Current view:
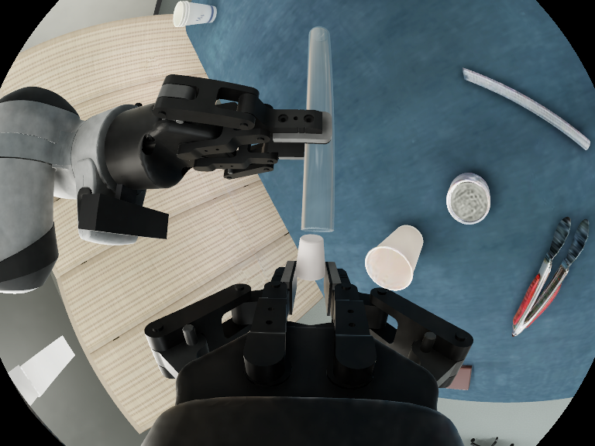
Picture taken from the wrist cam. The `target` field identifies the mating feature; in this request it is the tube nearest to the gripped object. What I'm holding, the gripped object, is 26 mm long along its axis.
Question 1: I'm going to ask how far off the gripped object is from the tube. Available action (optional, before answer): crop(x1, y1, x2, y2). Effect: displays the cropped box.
crop(260, 210, 360, 310)
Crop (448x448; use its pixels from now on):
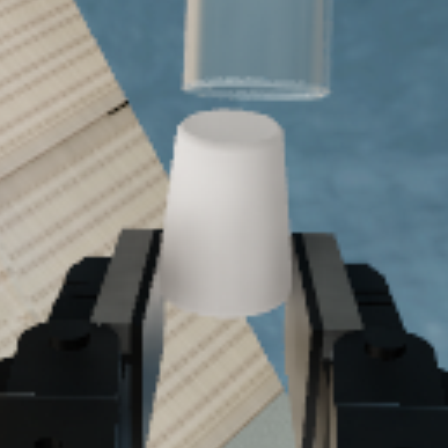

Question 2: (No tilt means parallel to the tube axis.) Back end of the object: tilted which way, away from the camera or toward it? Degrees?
Away from the camera, 24°

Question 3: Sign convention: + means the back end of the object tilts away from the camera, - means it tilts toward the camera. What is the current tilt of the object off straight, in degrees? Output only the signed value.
+24

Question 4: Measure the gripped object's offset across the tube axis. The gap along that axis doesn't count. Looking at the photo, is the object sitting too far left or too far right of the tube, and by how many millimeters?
Too far left, 4 mm

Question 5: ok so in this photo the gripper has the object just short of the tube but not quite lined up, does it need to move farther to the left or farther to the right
farther to the right

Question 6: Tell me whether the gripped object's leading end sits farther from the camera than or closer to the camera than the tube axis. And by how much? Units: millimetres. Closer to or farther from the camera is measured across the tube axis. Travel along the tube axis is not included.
Can't tell exactly from this view: probably between 7 mm closer and 15 mm farther. A closer look or another angle would help.

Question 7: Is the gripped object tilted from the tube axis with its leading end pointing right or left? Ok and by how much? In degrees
0°

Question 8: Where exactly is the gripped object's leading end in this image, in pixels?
(230, 125)

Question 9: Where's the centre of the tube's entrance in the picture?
(256, 93)

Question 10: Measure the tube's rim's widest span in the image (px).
130

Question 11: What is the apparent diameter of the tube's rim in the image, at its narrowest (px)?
12

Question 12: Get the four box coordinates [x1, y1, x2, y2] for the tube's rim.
[191, 87, 321, 99]

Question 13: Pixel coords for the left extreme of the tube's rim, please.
(190, 91)

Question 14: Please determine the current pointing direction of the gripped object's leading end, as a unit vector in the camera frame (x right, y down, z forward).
[0.01, -0.96, -0.28]

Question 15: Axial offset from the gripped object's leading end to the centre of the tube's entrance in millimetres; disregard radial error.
5 mm

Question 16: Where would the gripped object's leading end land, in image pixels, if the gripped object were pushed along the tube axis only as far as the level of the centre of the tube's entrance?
(231, 93)
